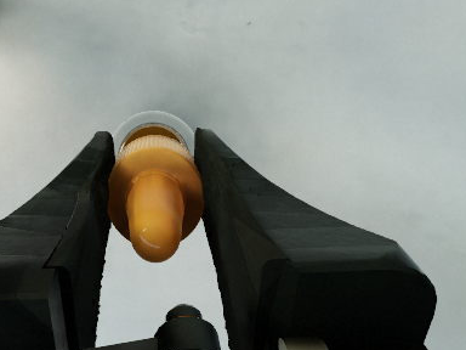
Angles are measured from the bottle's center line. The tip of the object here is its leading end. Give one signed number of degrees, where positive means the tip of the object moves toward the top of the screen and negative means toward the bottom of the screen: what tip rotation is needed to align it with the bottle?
-14
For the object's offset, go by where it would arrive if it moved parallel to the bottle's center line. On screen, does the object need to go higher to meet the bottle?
Yes
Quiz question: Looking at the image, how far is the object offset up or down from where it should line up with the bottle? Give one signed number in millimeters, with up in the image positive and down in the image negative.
-6.6 mm
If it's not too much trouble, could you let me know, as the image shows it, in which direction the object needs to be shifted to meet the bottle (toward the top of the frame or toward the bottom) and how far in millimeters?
Toward the top of the frame, 6.6 mm
